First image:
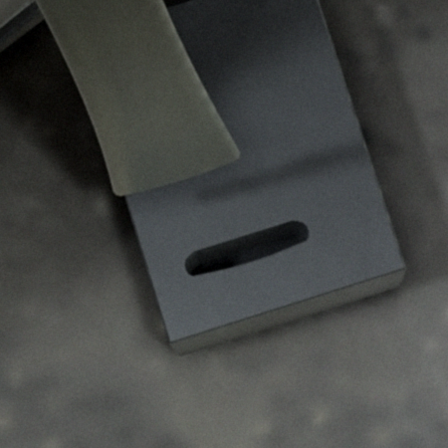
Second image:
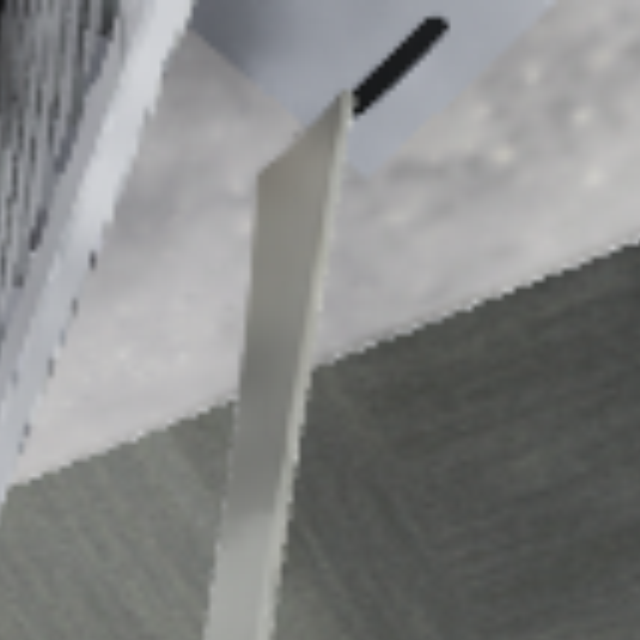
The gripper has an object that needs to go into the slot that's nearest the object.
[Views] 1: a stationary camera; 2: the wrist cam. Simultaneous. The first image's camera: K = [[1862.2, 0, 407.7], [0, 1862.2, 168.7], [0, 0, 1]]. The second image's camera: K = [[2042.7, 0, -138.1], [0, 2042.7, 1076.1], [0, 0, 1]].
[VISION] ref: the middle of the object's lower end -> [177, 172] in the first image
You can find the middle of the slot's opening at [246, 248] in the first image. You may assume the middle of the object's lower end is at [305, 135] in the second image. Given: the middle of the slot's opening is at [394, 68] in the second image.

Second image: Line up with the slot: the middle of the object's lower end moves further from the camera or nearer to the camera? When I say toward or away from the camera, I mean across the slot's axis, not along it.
further
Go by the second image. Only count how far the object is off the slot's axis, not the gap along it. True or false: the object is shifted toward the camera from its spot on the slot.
True
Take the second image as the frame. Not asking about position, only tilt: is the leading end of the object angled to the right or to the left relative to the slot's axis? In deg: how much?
0.5° left
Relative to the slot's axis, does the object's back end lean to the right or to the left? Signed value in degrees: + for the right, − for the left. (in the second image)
0.5
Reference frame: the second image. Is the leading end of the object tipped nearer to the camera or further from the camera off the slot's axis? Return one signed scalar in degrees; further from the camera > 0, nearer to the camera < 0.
-1.4
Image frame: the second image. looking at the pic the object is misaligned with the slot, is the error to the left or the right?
to the left
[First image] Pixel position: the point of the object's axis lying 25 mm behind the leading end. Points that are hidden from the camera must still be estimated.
[157, 132]
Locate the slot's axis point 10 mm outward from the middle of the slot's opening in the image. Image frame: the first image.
[243, 236]
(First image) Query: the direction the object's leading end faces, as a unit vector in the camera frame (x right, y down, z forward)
[-0.05, 0.16, 0.99]
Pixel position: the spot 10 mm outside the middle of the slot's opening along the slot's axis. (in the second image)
[391, 118]
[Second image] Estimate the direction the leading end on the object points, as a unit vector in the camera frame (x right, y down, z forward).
[0.16, -0.84, 0.52]
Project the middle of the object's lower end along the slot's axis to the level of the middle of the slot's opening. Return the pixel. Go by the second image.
[313, 56]
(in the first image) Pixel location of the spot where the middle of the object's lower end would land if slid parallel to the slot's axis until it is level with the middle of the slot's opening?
[186, 197]
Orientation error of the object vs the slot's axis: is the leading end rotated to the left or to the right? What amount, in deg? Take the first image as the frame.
0.2° right
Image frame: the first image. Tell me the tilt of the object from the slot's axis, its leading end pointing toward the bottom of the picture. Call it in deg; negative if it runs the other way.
-1.5
